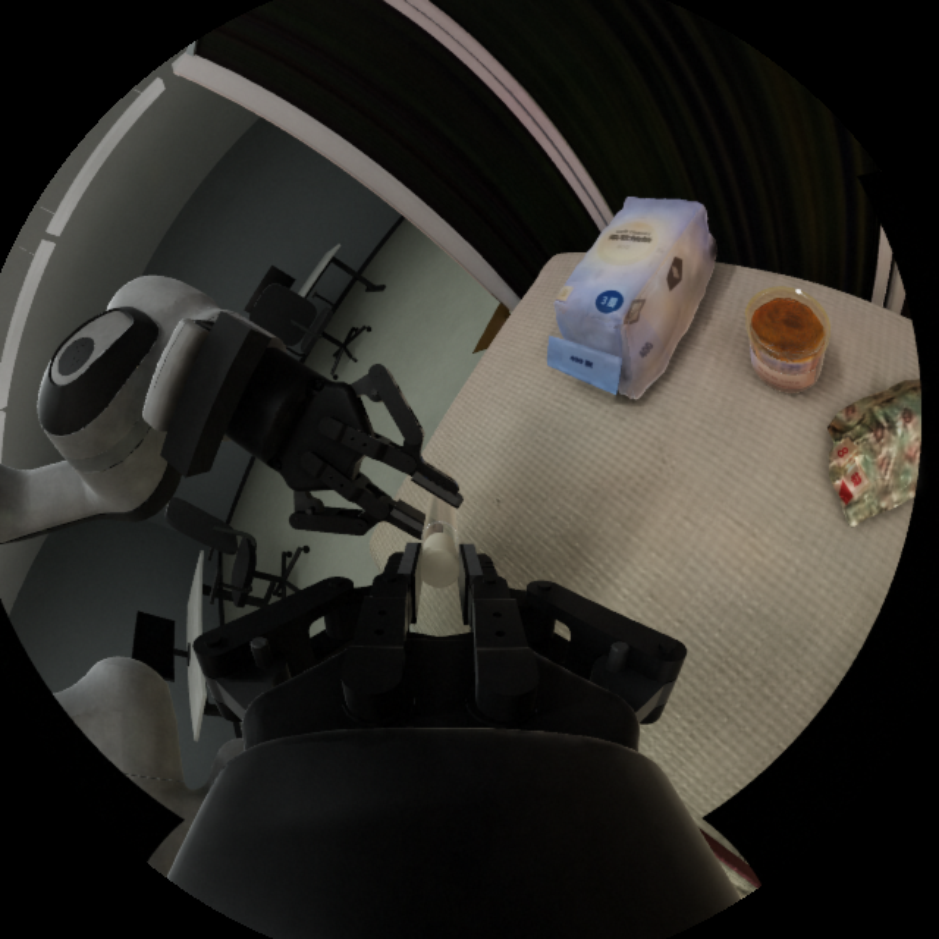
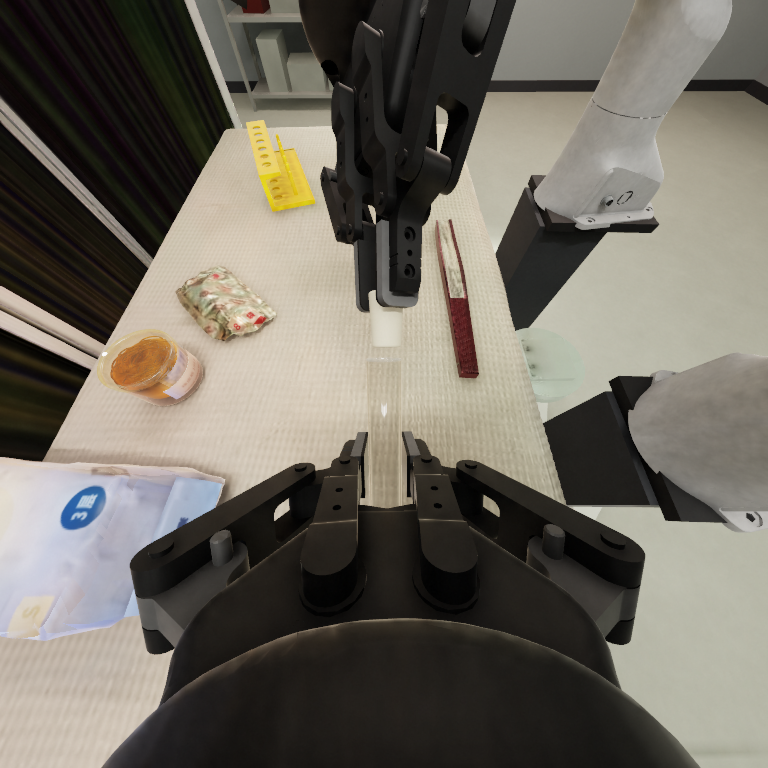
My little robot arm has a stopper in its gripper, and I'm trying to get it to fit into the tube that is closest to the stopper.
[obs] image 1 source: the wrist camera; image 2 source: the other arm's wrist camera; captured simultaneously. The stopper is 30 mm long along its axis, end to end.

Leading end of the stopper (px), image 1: (439,546)
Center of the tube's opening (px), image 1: (440,538)
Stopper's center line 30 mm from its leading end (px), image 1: (439,570)
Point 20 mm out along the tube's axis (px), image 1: (439,552)
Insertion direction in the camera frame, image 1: [-0.06, -0.14, 0.99]
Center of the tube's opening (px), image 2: (383,358)
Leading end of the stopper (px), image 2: (386,347)
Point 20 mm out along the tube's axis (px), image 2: (383,322)
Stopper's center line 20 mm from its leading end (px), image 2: (386,311)
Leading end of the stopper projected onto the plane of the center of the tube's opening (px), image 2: (386,358)
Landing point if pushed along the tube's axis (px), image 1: (439,542)
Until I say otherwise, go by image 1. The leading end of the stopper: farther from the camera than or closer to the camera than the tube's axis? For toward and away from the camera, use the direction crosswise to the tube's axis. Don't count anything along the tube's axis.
Farther
